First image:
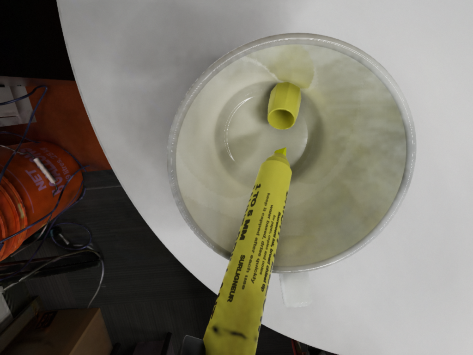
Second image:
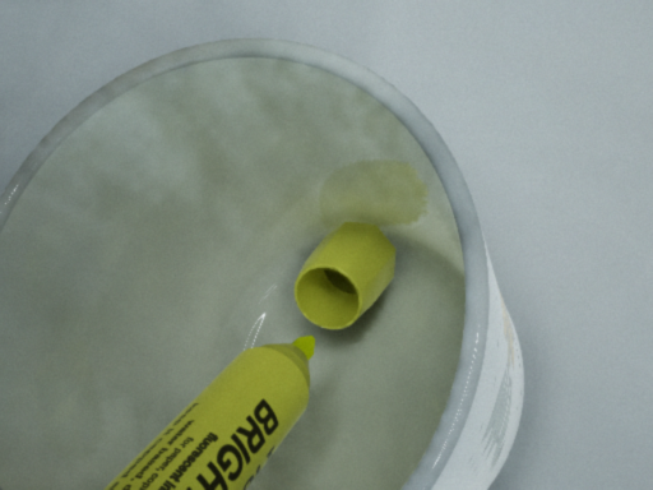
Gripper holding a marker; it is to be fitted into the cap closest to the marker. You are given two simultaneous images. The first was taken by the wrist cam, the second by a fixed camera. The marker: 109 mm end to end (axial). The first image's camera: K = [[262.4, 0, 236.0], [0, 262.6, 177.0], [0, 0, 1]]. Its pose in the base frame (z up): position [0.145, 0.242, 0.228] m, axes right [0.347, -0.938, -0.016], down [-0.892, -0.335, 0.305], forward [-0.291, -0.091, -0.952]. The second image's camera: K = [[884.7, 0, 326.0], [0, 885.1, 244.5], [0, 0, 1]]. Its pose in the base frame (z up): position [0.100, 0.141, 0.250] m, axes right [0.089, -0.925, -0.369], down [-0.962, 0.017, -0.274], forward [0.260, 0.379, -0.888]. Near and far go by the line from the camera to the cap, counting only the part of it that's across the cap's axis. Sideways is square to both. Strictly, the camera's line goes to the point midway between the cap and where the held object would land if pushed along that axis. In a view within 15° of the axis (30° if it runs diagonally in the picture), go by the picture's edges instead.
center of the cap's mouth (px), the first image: (281, 119)
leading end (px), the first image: (282, 148)
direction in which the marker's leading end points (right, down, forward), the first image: [0.29, -0.77, 0.56]
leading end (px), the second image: (307, 341)
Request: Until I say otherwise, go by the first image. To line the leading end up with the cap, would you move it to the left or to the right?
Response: left
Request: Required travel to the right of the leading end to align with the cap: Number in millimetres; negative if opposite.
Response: -3.7
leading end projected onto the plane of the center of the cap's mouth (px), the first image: (287, 121)
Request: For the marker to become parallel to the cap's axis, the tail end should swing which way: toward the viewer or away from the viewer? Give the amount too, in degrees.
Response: away, 1°
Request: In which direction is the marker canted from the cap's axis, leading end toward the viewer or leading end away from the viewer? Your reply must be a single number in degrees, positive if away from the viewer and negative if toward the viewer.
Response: 1
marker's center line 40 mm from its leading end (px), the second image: (203, 461)
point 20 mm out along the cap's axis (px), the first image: (276, 144)
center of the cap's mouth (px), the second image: (327, 297)
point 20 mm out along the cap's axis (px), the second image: (293, 341)
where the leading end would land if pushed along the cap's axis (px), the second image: (342, 295)
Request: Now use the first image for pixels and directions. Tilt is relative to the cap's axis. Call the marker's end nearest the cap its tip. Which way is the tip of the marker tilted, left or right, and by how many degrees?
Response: Right, 3 degrees
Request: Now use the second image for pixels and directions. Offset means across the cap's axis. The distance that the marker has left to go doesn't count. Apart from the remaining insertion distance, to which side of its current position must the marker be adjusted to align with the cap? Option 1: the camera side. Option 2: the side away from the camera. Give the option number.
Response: 2
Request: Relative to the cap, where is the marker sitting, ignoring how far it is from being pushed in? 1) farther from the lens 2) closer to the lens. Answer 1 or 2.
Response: 2
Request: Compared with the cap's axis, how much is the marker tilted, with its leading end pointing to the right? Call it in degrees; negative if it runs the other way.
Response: 3
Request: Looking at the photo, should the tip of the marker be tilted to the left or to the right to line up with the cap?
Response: To the left.
